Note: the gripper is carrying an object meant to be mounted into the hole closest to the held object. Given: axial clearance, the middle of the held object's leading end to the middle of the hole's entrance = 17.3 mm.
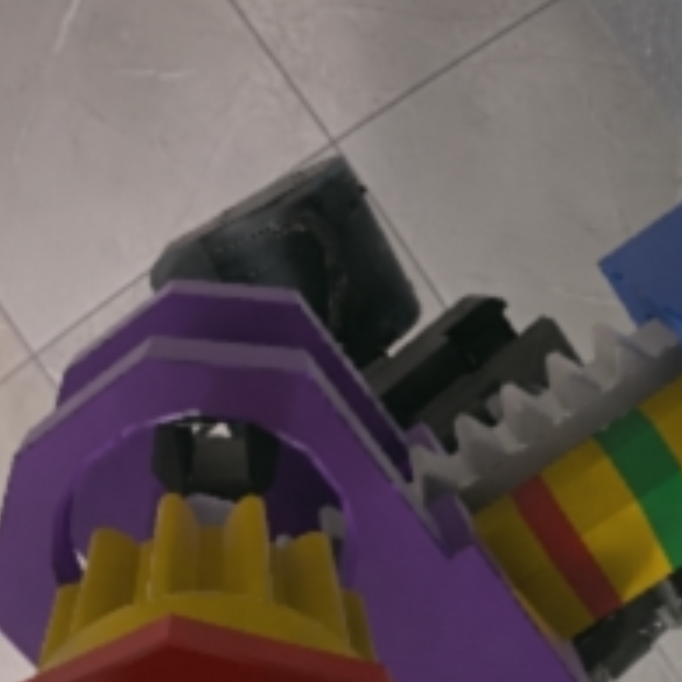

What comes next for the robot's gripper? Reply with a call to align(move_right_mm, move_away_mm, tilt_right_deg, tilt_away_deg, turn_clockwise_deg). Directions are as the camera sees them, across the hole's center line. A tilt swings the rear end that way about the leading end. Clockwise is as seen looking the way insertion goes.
align(-0.4, -0.4, -2, -2, -23)
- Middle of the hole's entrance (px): [215, 455]
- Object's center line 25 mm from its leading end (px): [209, 644]
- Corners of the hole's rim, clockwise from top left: [179, 427], [243, 421], [250, 481], [187, 487]
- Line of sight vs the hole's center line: 21°
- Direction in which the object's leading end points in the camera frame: [-0.06, -0.37, 0.93]
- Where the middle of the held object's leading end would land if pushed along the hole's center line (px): [217, 458]
